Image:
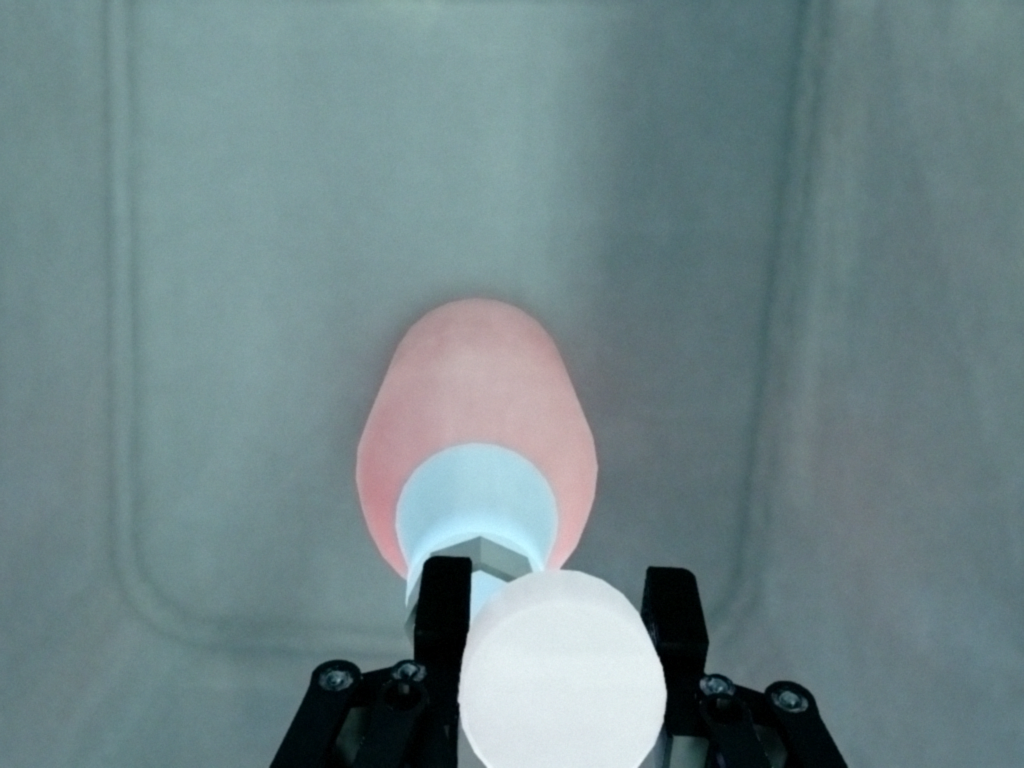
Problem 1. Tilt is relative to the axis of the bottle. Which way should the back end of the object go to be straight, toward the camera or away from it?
Away from the camera, by 8°.

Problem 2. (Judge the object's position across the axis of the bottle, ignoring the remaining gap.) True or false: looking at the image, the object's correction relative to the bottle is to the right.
False

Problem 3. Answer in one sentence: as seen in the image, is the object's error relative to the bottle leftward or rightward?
Its error is rightward.
